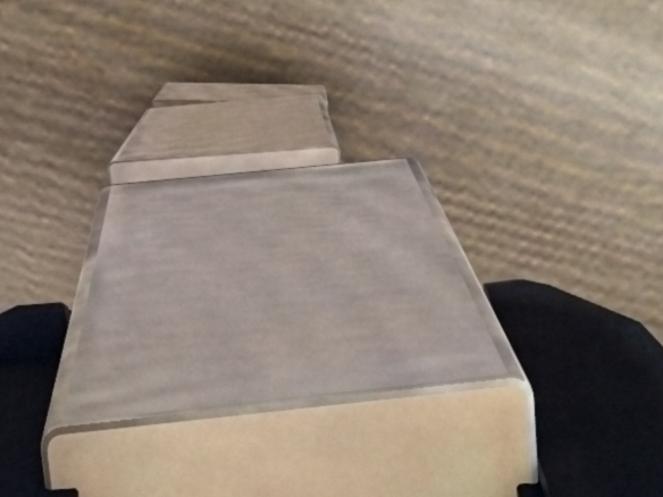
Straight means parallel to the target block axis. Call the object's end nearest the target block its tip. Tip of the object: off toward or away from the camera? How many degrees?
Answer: Toward, 7.9°
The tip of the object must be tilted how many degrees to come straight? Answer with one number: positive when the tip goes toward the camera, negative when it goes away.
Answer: -7.9°
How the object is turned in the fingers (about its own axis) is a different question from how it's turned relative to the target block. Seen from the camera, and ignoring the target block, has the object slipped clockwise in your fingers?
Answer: No
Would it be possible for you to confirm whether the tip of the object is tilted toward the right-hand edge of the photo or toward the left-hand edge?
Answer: It is tilted toward the left-hand edge.
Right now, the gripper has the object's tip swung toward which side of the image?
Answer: Left
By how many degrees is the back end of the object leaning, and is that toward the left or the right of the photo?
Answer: 3.0°, toward the right.
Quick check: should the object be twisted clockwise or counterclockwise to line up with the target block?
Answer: clockwise
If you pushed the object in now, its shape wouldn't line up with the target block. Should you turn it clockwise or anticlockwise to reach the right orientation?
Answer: Turn it clockwise.
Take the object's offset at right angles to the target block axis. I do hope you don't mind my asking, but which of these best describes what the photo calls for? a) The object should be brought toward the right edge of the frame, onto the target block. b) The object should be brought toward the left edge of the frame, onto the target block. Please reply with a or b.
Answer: b
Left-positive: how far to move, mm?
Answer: 6 mm
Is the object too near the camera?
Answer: Yes
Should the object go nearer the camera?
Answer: No
